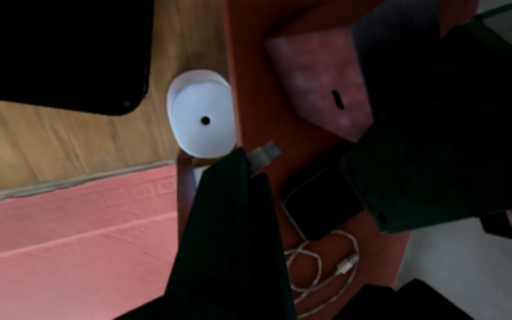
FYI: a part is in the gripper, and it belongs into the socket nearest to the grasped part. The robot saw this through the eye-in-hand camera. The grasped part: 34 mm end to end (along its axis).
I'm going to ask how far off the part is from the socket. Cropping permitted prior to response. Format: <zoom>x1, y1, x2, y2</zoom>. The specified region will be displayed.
<zoom>230, 60, 370, 200</zoom>
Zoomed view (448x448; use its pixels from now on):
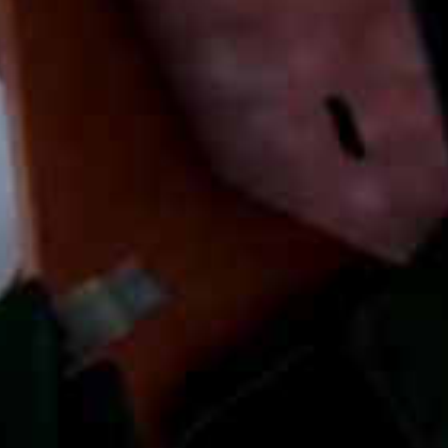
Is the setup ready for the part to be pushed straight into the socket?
Not yet. Swing the part's tail end 13 deg nearer to the camera, pivoting on its leading end. Shift the part 2 mm toward the top of the picture and 5 mm further from the camera. Then guide it straight in.
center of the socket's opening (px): (345, 127)
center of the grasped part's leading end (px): (150, 275)
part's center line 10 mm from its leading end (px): (97, 313)
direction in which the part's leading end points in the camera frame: [0.80, -0.56, -0.19]
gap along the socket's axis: 40 mm
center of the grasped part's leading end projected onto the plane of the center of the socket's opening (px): (363, 129)
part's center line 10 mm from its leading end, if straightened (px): (96, 313)
